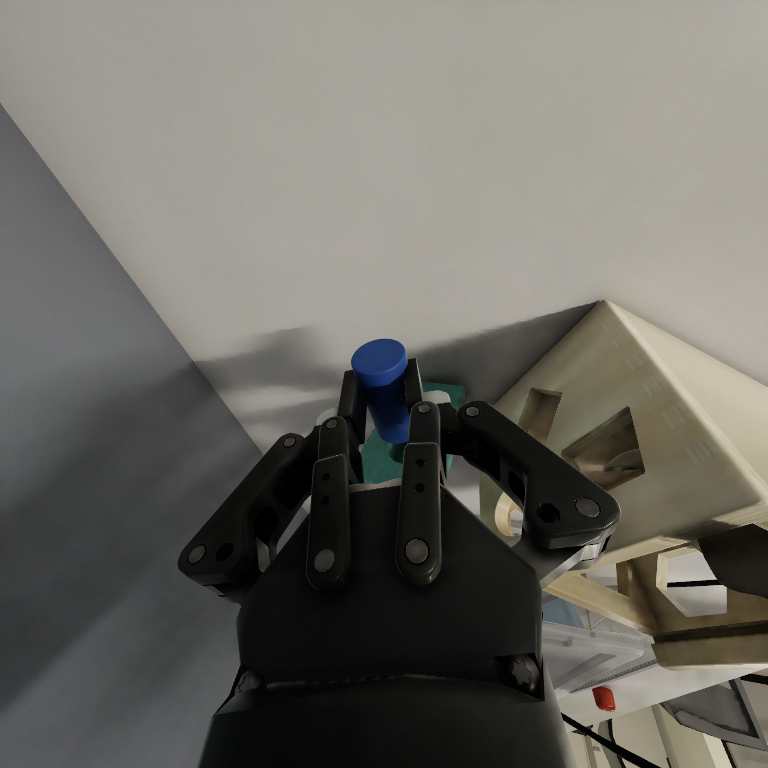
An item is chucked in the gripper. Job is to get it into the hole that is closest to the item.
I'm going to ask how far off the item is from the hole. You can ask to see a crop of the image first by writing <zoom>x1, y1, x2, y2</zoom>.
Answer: <zoom>320, 310, 490, 480</zoom>
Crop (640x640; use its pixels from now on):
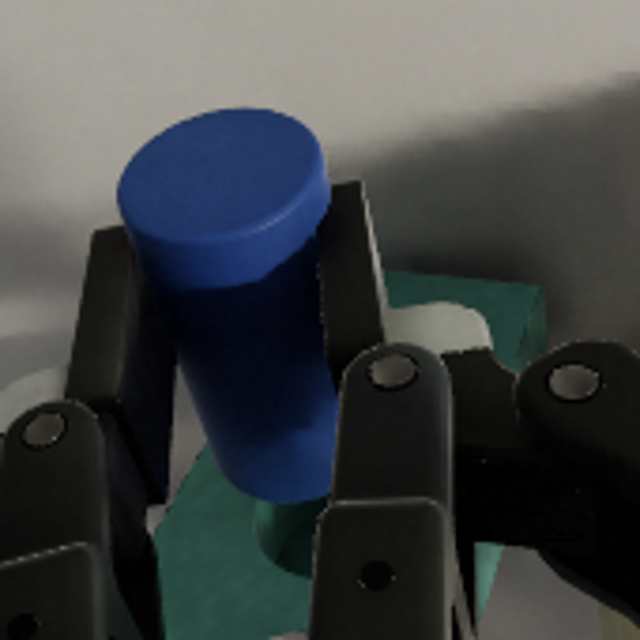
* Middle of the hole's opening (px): (333, 510)
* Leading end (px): (295, 434)
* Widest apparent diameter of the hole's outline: 165 px
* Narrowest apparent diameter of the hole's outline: 129 px
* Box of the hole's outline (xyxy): [253, 447, 416, 579]
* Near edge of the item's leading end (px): (314, 502)
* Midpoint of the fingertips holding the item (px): (242, 255)
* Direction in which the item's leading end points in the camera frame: [0.21, 0.71, 0.67]
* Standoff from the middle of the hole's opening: 2.18 cm
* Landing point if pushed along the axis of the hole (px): (319, 513)
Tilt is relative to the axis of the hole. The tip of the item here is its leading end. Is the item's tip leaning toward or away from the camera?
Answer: It's leaning away from the camera.
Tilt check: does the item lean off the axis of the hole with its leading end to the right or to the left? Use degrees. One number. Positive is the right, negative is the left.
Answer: 0
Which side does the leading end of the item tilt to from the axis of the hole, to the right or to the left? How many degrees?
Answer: 0°
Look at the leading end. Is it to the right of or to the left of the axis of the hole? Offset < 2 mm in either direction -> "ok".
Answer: Left
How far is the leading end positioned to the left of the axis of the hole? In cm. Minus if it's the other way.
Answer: +0.28
